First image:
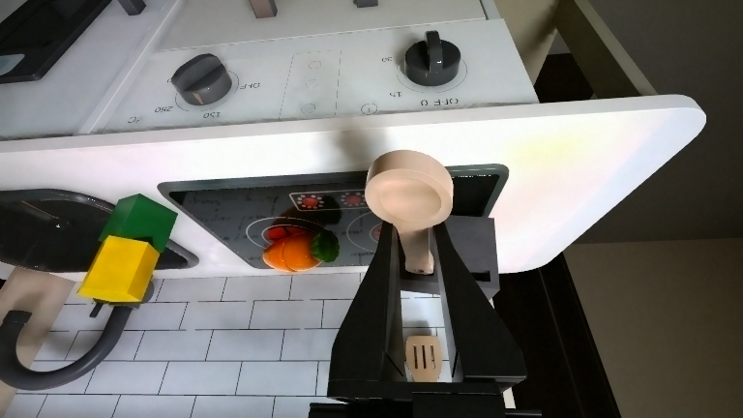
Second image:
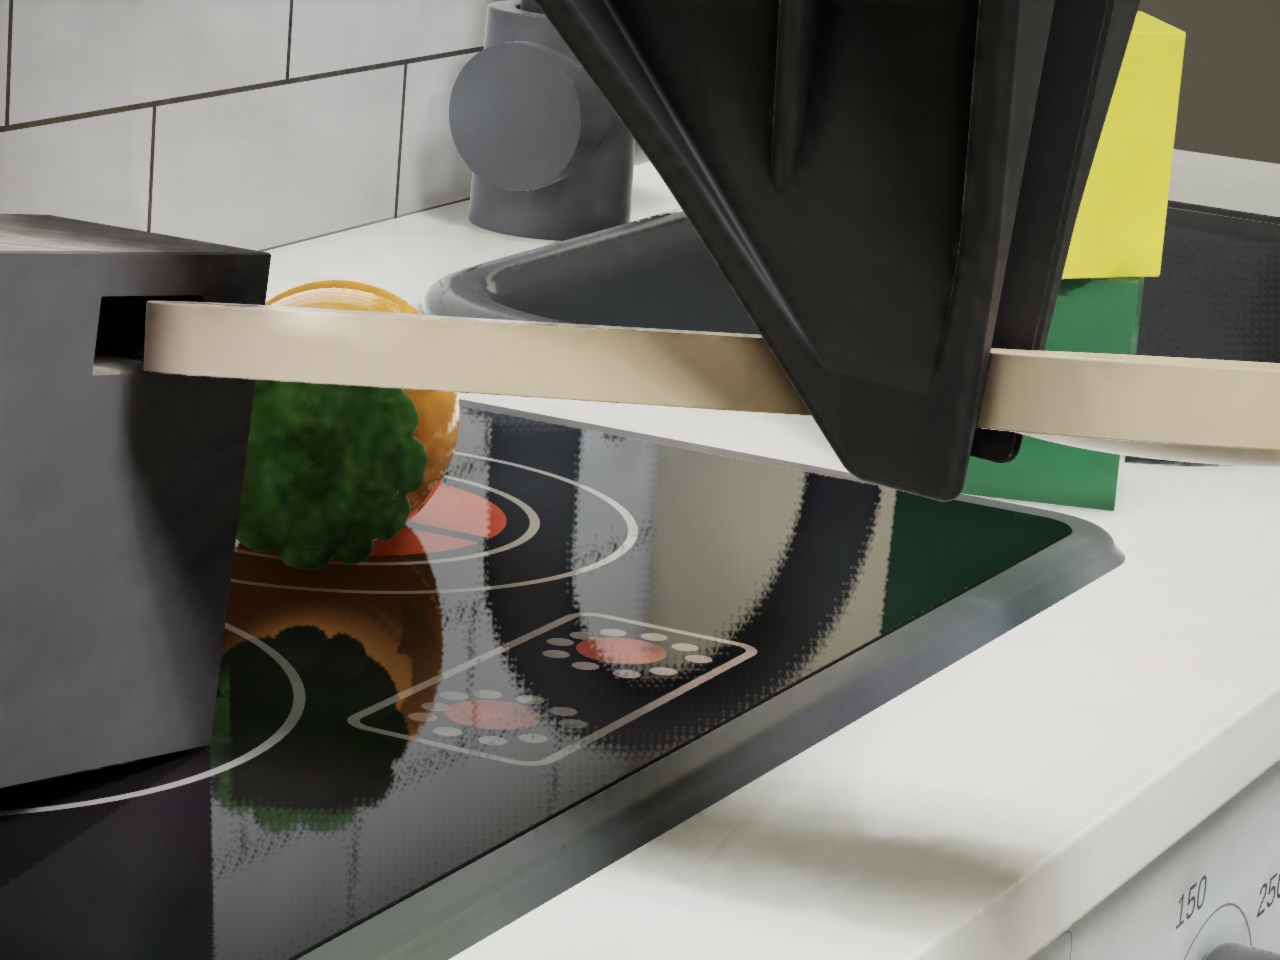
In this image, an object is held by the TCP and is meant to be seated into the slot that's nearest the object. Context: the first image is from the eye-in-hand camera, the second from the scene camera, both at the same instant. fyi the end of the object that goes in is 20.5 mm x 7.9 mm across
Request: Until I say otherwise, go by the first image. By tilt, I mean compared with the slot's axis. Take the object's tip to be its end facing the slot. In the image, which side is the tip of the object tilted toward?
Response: Right
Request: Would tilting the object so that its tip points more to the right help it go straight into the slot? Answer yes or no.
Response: no
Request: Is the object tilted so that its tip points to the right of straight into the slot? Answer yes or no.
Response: yes
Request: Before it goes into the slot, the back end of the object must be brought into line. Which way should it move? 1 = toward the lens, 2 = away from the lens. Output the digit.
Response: 2
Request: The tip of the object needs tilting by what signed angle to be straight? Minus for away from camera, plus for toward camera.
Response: +5.8°
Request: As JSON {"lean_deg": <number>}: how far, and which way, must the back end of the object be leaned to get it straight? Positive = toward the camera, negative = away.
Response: {"lean_deg": -5.8}
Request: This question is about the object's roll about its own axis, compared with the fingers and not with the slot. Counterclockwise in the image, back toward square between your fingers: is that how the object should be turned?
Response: Yes
